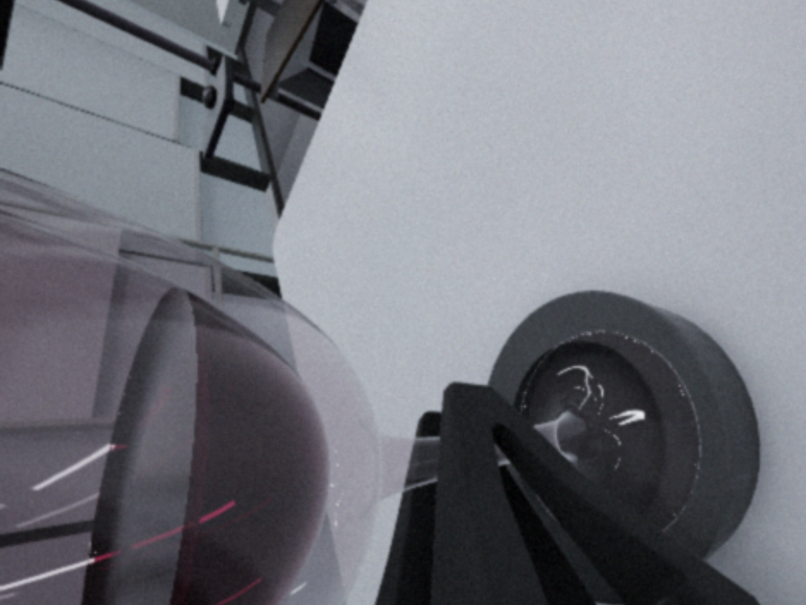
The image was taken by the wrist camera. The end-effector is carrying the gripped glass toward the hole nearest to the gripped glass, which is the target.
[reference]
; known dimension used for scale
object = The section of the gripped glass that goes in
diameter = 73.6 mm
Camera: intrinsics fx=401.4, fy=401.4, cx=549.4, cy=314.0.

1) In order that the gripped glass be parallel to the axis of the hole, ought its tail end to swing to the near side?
No
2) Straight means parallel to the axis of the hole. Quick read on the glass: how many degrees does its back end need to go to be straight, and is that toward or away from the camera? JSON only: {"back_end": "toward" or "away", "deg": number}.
{"back_end": "away", "deg": 3}
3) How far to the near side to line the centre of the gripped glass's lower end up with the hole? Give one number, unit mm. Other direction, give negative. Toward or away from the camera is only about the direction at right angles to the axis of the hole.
-14.6
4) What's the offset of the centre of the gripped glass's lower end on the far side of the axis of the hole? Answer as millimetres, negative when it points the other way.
-14.6
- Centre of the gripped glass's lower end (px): (598, 431)
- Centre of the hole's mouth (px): (576, 434)
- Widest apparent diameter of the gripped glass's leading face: 214 px
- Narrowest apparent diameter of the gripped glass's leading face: 175 px
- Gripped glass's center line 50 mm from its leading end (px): (502, 445)
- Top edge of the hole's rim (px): (562, 343)
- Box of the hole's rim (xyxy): [510, 341, 664, 538]
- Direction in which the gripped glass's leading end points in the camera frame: [0.60, 0.15, 0.78]
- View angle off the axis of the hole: 37 deg
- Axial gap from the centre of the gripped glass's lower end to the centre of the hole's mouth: 5.8 mm
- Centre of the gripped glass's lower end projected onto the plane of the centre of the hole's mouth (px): (607, 430)
